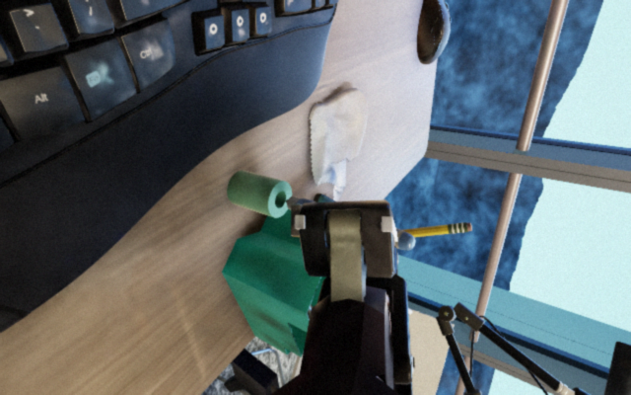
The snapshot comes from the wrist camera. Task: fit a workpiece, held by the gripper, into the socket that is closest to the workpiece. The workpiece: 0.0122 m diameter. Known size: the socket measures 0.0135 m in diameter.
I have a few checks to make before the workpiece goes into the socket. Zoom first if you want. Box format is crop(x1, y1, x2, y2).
crop(240, 160, 340, 260)
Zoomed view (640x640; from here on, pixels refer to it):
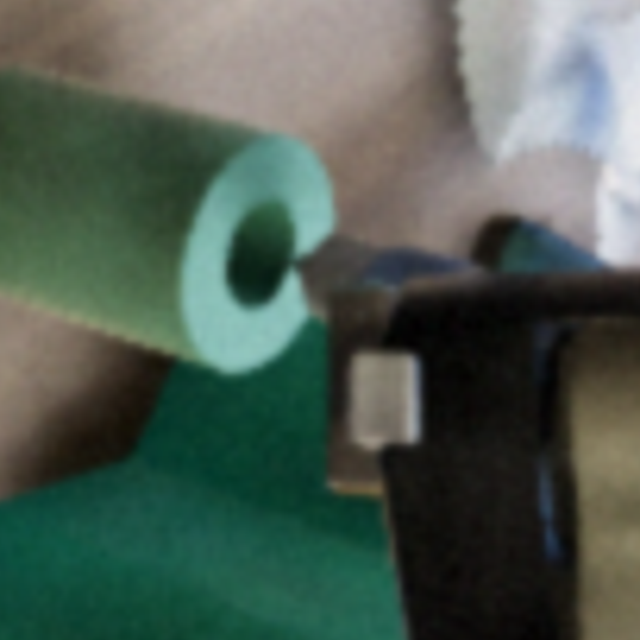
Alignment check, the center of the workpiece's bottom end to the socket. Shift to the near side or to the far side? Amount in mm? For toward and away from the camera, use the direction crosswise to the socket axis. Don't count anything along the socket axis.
far side, 1.6 mm
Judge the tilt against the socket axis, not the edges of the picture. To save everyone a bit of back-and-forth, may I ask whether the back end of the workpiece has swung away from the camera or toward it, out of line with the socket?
Toward
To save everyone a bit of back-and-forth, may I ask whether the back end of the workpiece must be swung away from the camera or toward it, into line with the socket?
Away
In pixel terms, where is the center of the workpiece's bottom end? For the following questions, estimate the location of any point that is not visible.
(297, 263)
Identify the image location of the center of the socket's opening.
(261, 254)
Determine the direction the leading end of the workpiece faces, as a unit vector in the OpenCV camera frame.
[-0.72, -0.22, 0.66]
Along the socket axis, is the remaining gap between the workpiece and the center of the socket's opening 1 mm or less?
no
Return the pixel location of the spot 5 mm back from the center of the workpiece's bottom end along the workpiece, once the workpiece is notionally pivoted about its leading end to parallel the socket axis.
(331, 273)
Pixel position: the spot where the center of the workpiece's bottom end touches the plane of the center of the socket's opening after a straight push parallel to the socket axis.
(254, 250)
